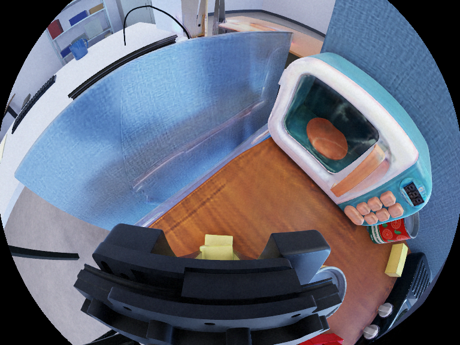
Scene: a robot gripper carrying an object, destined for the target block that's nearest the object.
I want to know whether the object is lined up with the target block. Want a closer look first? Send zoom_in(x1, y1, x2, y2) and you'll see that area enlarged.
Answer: zoom_in(160, 200, 260, 300)
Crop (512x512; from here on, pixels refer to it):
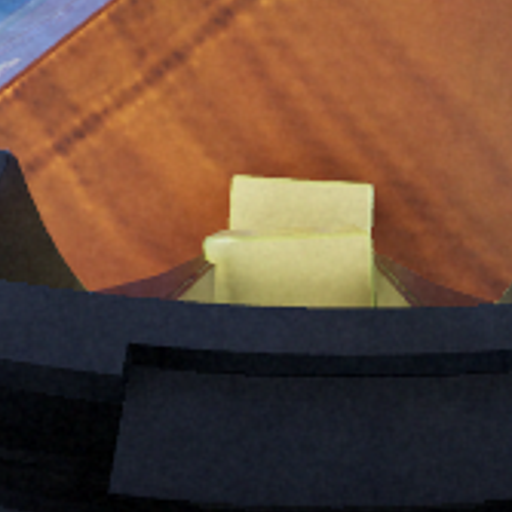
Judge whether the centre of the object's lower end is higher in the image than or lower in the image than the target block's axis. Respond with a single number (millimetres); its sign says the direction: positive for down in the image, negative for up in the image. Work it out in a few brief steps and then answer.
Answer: Leading end at x=294, y=299, target block at x=298, y=247
Gap along the axis ≈ 1.0 mm
Pushed straight on, it lands at x=295, y=298
Its miss has a component of 51.5 px down in the image
Scale that way ≈ 4.65 px/mm
Offset = 51.5 / 4.65 = 11.1 mm
Answer: 11.1
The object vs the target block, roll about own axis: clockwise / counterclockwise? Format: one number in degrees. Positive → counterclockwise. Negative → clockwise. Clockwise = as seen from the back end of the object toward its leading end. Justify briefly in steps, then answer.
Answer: Across its leading end, its midline runs from x=224, y=302 to x=365, y=294
Matched to the target block, that would run from x=224, y=294 to x=365, y=302
So it's rolled about 7° counterclockwise
Answer: 7
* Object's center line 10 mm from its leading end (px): x=294, y=305
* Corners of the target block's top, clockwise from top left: x=231, y=174, x=373, y=182, x=368, y=317, x=223, y=309
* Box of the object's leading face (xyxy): [219, 222, 370, 372]
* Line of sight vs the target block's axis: 4°
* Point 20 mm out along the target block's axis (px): x=296, y=254
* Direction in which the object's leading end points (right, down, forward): [-0.07, 0.39, 0.92]
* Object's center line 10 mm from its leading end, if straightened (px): x=293, y=305
